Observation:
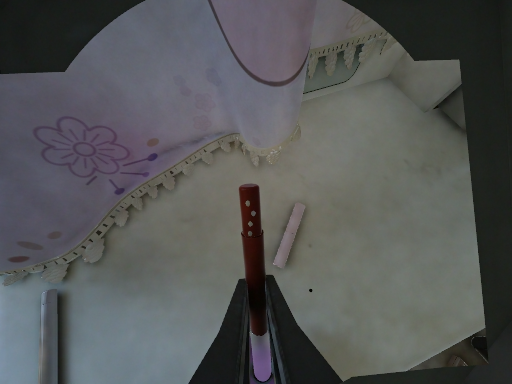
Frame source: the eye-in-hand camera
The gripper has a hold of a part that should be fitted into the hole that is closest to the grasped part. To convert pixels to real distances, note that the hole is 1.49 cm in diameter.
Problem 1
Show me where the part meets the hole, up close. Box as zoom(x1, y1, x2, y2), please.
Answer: zoom(220, 284, 320, 384)
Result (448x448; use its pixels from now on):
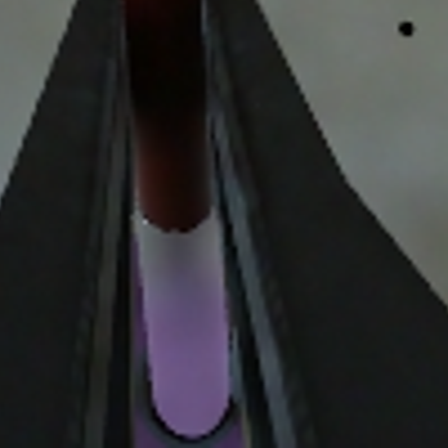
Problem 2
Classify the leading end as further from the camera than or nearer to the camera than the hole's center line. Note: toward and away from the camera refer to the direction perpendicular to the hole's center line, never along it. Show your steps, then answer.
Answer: Leading end at (191, 387), hole at (190, 380)
Gap along the axis ≈ 3.4 mm
Pushed straight in, it lands at (192, 404)
Its miss has a component of 24.6 px nearer to the camera
Scale that way ≈ 8.03 px/mm
Offset = 24.6 / 8.03 = 3.1 mm
=> nearer
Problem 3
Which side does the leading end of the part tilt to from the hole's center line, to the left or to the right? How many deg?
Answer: left, 1°
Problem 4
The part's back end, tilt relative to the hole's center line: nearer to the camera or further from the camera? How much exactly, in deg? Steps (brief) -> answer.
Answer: Leading end at (191, 387)
50 mm back along its center line: (172, 137)
If it were straight, that would be at (165, 103)
The difference has a component of 33.2 px nearer to the camera
At about 6.49 px/mm, that's 33.2 / 6.49 = 5.1 mm
Its back end leans asin(5.1 / 50) = 6° that way, so its leading end points further from the camera
=> nearer, 6°
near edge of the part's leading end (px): (196, 439)
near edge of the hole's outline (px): (195, 442)
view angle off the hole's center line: 33°
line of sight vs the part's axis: 27°
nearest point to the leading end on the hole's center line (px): (188, 362)
